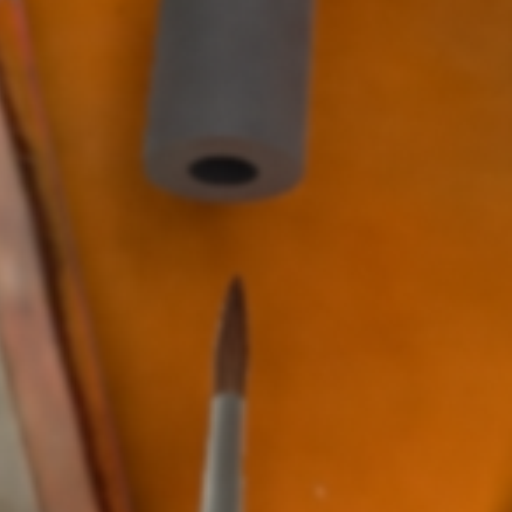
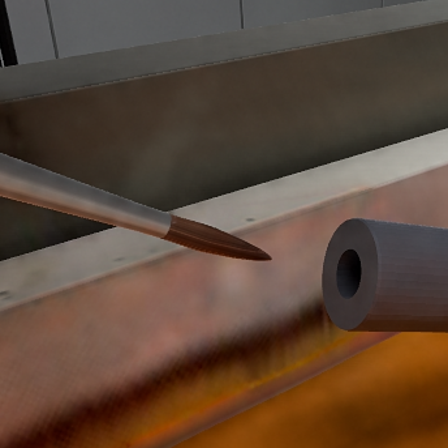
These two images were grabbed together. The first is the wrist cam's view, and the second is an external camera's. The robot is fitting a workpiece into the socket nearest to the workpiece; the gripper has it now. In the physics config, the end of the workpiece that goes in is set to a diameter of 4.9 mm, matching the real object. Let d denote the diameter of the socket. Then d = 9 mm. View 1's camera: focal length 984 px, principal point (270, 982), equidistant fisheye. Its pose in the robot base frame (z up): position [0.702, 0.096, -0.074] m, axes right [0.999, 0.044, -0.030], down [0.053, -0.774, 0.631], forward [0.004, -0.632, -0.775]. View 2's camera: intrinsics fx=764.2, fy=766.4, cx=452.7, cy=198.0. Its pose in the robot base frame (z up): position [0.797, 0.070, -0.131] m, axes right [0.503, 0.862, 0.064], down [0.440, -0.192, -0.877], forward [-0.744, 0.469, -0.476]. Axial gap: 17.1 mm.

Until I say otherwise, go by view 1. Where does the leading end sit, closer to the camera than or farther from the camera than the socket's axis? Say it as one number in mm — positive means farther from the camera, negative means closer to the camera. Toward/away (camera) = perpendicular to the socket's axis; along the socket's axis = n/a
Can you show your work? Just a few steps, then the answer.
View 1: leading end at (237, 275), socket at (223, 171)
View 2: leading end at (270, 258), socket at (348, 273)
Let g be the gap along the axis, d the offset away from view 1's camera, and s the offset to the right in view 1
s ≈ 2.6 mm
In view 1 it looks 13.4 mm out along the axis: 0.88 g + 0.47 d = 13.4
In view 2 it looks -1.6 mm across the axis (down is positive): 0.83 d + 0.55 s = -1.6
Solving: g = 17.2 mm, d = -3.7 mm
Final answer: -3.7
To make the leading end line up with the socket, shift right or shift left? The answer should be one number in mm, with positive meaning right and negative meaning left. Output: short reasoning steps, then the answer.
Leading end at (237, 275), socket at (223, 171)
Gap along the axis ≈ 17.1 mm
Pushed straight in, it lands at (245, 160)
Its miss has a component of 21.2 px right
Scale that way ≈ 8.12 px/mm
Offset = 21.2 / 8.12 = 2.6 mm
Final answer: -2.6
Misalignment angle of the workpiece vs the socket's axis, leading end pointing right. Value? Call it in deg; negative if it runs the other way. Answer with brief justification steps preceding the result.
Leading end at (237, 275)
20 mm back along its center line: (228, 411)
If it were straight, that would be at (227, 424)
The difference has a component of 0.9 px left
At about 8.72 px/mm, that's 0.9 / 8.72 = 0.1 mm
Its rear end leans asin(0.1 / 20) = 0° that way
Final answer: 0
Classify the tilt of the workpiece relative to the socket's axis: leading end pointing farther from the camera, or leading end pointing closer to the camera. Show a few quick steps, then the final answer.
If it were straight, the workpiece would be seen about 68° from end-on
It's seen about 55° from end-on
Its rear end leans 68 - 55 = 13° closer to the camera, so its leading end points farther from the camera
Final answer: farther
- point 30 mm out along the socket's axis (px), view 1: (208, 377)
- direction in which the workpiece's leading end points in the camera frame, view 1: [0.04, -0.99, -0.11]
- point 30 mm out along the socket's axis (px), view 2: (181, 263)
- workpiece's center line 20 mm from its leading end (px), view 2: (155, 223)
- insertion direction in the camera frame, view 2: [0.79, 0.12, 0.60]
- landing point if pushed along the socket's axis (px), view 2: (361, 265)
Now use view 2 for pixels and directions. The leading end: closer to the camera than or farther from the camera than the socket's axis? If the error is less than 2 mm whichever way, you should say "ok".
closer
